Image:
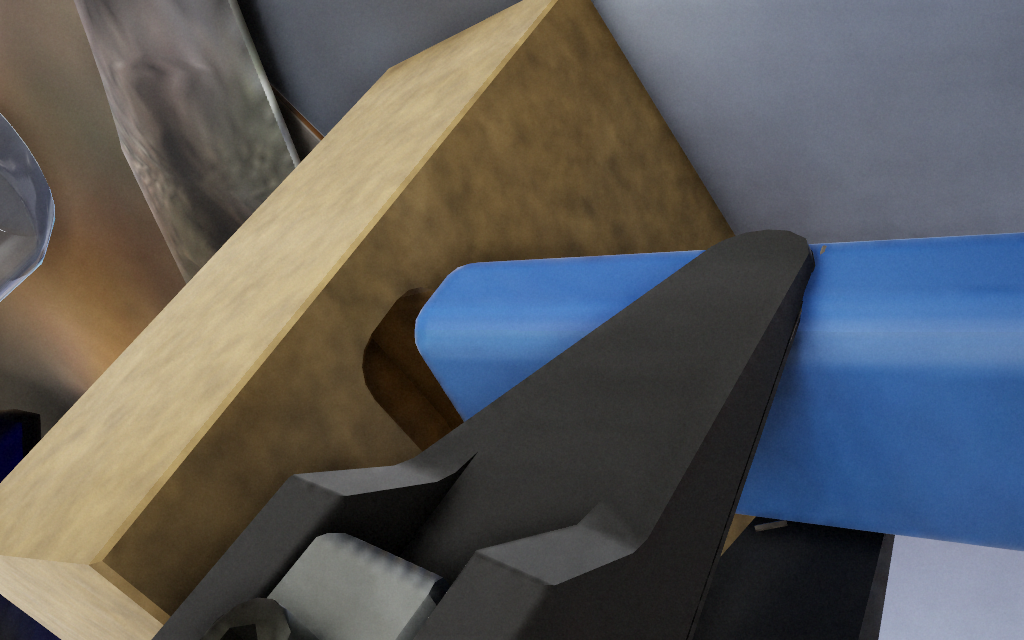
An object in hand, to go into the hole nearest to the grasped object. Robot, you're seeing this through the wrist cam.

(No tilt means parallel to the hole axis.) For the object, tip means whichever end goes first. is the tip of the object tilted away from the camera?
no
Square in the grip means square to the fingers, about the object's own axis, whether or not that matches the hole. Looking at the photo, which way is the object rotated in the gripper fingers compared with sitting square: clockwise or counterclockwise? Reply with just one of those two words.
clockwise
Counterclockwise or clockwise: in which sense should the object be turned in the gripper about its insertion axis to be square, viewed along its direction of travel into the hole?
Counterclockwise
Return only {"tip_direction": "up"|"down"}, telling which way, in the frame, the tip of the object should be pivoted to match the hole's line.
{"tip_direction": "down"}
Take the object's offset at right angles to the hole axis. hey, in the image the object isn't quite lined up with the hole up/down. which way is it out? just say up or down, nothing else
up
